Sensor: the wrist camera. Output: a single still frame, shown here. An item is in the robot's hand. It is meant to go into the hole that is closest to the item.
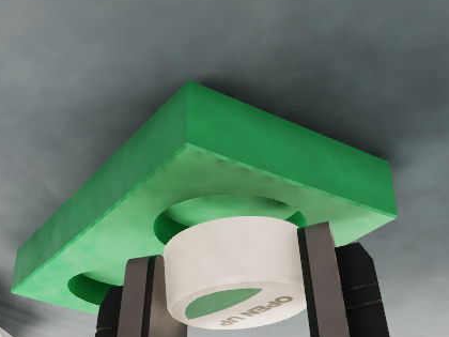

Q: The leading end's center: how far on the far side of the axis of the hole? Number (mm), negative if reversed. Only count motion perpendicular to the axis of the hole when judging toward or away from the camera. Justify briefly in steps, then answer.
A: Leading end at (235, 249), hole at (230, 231)
Gap along the axis ≈ 8.9 mm
Pushed straight in, it lands at (235, 213)
Its miss has a component of 17.2 px toward the camera
Scale that way ≈ 1.88 px/mm
Offset = 17.2 / 1.88 = 9.1 mm
Final answer: -9.1
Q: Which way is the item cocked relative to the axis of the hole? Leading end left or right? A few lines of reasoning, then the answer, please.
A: Leading end at (235, 249)
10 mm back along its center line: (239, 291)
If it were straight, that would be at (236, 291)
The difference has a component of 3.8 px right
At about 4.72 px/mm, that's 3.8 / 4.72 = 0.8 mm
Its rear end leans asin(0.8 / 10) = 5° that way, so its leading end points left
Final answer: left
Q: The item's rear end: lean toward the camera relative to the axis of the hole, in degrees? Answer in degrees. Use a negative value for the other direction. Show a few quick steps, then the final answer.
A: If it were straight, the item would be seen about 66° from end-on
It's seen about 65° from end-on
Its rear end leans 66 - 65 = 1° toward the camera, so its leading end points away from the camera
Final answer: 1
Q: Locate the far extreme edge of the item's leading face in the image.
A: (235, 276)
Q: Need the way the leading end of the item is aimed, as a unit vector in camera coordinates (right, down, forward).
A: [-0.06, -0.73, 0.68]
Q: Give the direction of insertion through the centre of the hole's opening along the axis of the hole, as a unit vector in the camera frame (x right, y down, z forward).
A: [0.02, -0.75, 0.66]
